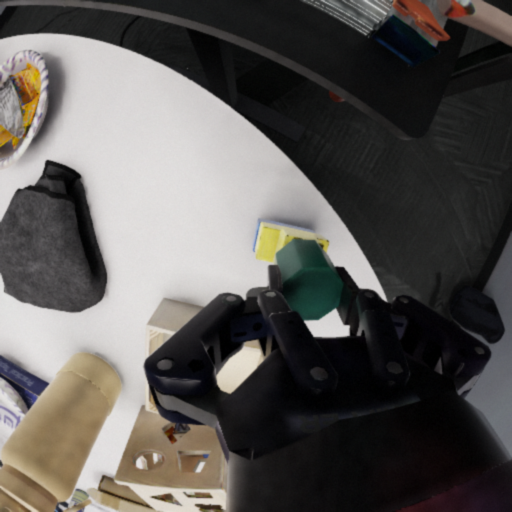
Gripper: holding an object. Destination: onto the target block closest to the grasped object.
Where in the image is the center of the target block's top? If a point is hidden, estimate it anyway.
[300, 258]
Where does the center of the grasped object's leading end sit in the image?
[300, 263]
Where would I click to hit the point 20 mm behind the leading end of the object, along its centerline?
[305, 278]
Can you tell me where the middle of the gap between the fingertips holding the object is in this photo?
[304, 278]
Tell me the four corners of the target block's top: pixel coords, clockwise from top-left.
[285, 234], [325, 244], [313, 281], [275, 273]
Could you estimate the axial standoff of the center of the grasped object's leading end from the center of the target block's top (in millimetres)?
11.0
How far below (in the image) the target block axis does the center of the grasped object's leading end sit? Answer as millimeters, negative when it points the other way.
0.4
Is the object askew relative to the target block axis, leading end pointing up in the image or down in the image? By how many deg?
10° up
